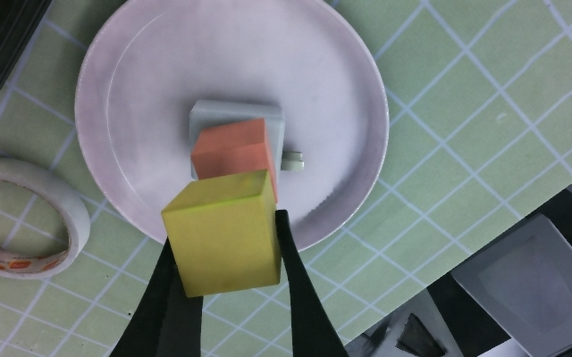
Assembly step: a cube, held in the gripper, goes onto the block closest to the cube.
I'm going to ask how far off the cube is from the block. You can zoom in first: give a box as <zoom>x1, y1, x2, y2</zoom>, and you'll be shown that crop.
<zoom>150, 100, 380, 330</zoom>
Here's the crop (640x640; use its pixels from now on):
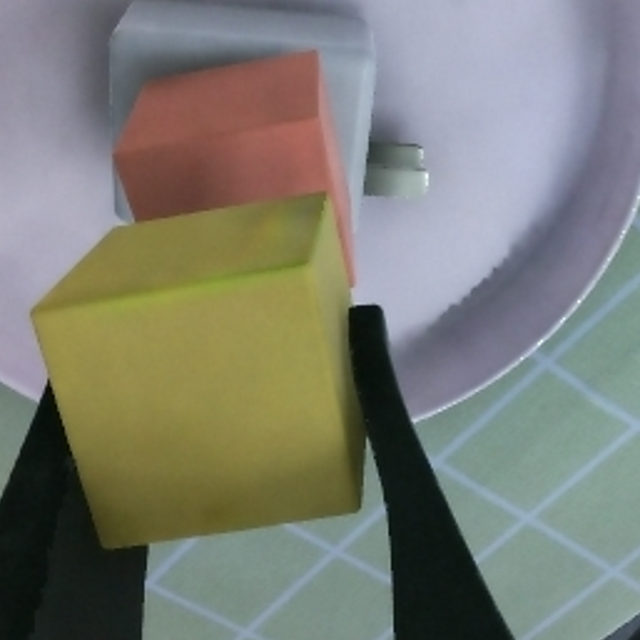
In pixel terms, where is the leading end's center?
[244, 309]
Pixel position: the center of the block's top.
[239, 224]
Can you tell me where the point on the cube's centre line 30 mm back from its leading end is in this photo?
[208, 397]
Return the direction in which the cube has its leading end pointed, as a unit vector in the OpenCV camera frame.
[0.02, -0.28, 0.96]
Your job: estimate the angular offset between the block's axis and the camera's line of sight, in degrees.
30°
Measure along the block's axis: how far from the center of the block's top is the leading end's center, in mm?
22 mm
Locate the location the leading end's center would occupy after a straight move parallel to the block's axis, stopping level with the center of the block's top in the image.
[253, 240]
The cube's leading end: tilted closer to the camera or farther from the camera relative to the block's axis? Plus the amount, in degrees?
Farther, 12°
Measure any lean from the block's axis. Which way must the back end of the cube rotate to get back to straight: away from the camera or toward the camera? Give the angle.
Away from the camera, 12°
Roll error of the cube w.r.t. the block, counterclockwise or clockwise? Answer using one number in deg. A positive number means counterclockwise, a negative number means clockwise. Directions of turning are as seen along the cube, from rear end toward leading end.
0
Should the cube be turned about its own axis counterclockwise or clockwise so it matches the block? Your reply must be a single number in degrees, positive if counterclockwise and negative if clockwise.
0
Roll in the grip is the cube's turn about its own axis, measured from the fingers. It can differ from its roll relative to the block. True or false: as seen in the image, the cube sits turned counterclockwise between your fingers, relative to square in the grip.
True
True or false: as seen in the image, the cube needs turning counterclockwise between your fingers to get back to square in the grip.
False
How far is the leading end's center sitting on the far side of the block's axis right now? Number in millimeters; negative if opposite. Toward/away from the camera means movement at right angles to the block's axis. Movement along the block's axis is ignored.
+3
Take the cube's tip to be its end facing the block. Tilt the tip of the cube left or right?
Left
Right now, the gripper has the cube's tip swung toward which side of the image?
Right
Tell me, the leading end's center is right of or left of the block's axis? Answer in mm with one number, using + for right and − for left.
+3
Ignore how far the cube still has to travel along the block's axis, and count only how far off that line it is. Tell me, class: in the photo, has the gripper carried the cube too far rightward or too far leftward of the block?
It has carried it too far rightward.
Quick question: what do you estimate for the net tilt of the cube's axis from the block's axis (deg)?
13°
